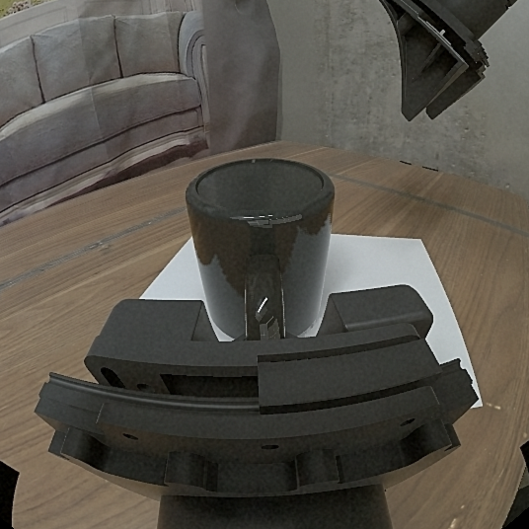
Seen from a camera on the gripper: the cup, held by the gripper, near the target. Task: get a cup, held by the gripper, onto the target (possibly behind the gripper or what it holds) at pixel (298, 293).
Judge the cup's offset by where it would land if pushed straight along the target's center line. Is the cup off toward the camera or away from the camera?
toward the camera
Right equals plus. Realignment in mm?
29.2 mm
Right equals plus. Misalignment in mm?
-29.2 mm
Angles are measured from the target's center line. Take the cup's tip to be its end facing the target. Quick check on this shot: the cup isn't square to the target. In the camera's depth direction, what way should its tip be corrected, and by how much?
Toward the camera, 4°
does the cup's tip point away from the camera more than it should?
yes
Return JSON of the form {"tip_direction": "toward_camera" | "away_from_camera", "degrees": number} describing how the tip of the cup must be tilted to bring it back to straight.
{"tip_direction": "toward_camera", "degrees": 4}
